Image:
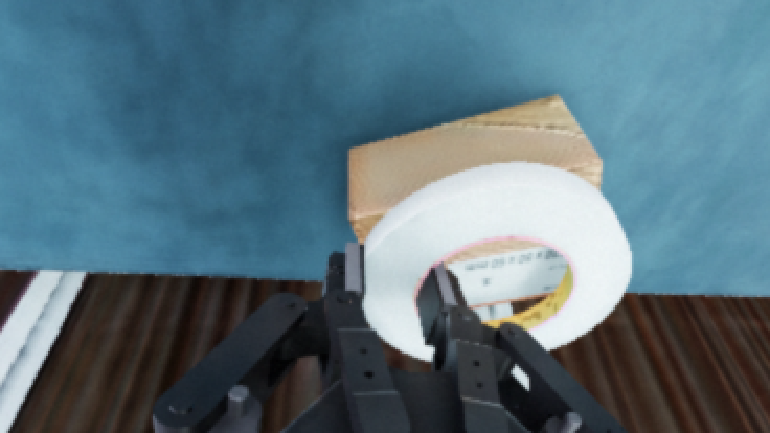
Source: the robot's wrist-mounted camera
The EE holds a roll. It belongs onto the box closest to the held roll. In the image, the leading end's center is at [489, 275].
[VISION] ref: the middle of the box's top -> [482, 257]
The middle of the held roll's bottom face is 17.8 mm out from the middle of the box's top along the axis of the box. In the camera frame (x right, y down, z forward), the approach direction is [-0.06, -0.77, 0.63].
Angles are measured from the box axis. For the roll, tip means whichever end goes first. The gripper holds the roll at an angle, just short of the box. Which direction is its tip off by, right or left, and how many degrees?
Right, 2 degrees

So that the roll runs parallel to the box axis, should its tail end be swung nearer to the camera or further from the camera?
Nearer

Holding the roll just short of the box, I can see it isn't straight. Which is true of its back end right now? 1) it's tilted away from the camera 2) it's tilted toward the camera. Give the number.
1

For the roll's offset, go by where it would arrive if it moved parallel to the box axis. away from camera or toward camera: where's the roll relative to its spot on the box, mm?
toward camera, 6.2 mm

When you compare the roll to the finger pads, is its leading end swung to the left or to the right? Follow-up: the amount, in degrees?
Right, 1 degree
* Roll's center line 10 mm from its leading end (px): [492, 292]
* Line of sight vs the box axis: 47 degrees
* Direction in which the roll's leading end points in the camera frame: [-0.04, -0.79, 0.61]
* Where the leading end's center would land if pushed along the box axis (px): [483, 248]
